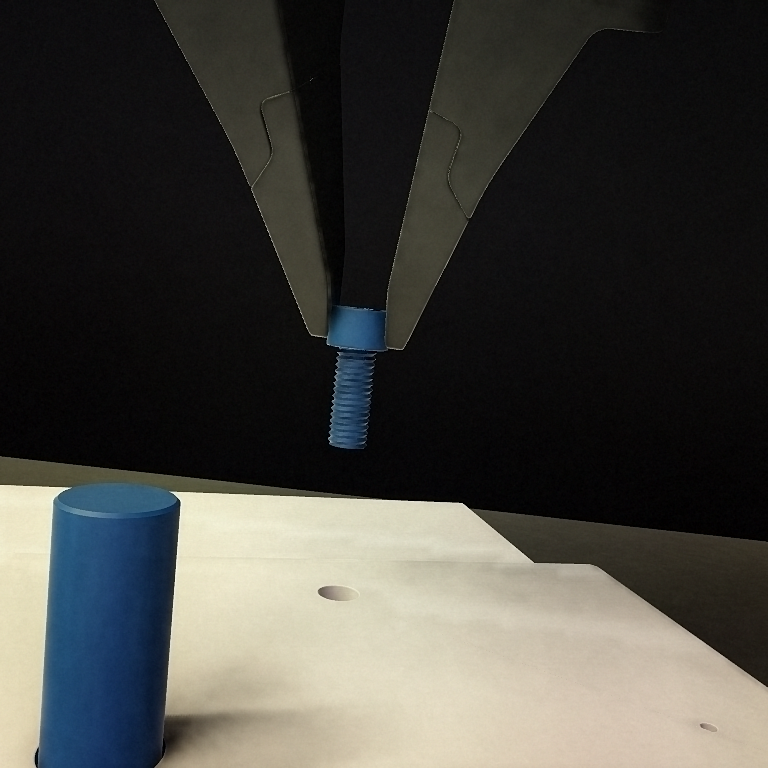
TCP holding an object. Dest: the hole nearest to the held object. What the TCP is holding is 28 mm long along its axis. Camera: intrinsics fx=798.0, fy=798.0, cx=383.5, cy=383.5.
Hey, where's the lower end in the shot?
[347, 444]
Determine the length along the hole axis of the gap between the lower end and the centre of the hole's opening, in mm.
35
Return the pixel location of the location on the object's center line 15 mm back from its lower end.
[354, 373]
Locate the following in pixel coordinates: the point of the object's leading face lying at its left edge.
[327, 442]
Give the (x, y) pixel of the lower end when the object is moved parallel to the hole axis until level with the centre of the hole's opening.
[331, 605]
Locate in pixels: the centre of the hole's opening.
[338, 592]
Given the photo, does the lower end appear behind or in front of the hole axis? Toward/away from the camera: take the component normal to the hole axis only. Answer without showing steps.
in front
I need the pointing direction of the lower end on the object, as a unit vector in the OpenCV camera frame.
[-0.11, 0.99, 0.10]
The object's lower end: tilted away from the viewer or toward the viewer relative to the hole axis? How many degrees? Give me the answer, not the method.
0.4 deg toward
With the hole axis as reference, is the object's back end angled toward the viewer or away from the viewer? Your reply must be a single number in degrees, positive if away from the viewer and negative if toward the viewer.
0.4
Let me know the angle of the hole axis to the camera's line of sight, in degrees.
69.1
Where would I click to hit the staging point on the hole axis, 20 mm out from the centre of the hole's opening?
[347, 504]
